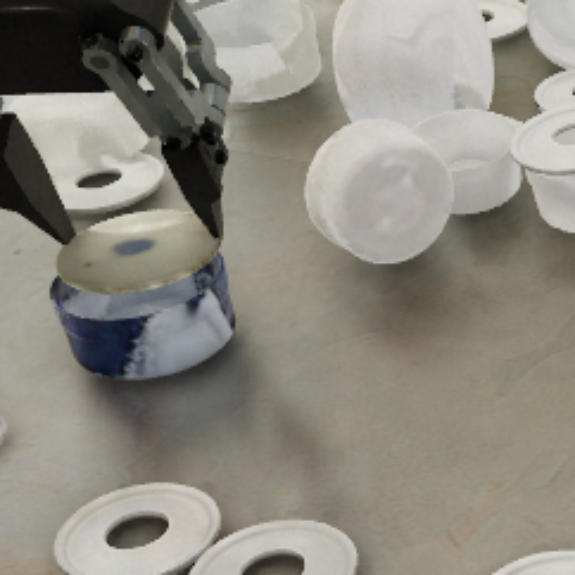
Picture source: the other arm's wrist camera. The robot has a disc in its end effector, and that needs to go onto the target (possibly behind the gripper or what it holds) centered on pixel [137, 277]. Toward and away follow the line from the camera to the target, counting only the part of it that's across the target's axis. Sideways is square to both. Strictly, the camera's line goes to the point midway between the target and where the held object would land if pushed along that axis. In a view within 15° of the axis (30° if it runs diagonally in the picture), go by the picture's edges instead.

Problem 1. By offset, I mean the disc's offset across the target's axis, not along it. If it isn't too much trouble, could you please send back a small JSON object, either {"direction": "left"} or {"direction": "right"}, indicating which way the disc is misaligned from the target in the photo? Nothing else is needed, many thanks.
{"direction": "right"}
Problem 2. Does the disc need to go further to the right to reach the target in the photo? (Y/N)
N
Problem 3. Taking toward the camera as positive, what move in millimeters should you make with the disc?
-7.6 mm
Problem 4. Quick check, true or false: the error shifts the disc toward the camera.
True
